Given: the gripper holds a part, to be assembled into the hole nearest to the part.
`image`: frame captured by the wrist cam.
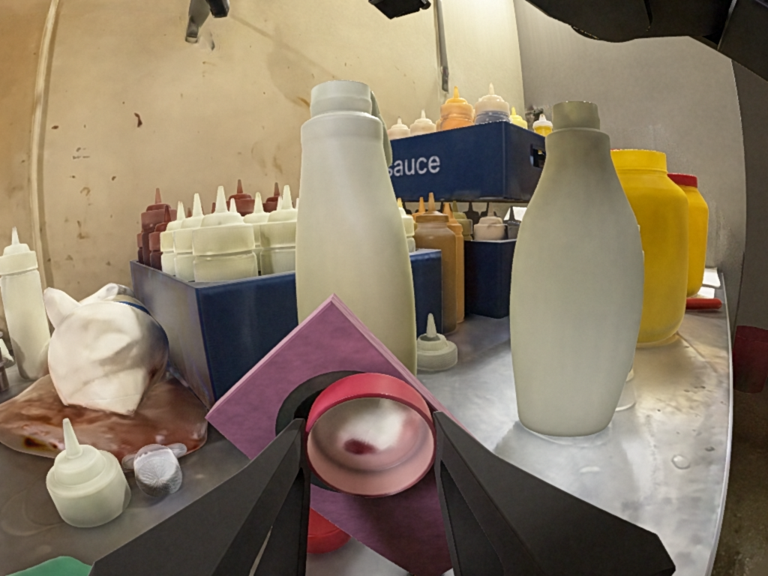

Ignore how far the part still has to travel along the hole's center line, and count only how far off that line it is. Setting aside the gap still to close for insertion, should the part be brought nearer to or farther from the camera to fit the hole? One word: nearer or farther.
farther
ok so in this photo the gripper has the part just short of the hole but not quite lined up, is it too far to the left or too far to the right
too far to the right
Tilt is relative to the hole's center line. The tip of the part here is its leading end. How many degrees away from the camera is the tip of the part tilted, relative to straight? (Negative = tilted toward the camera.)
-3°
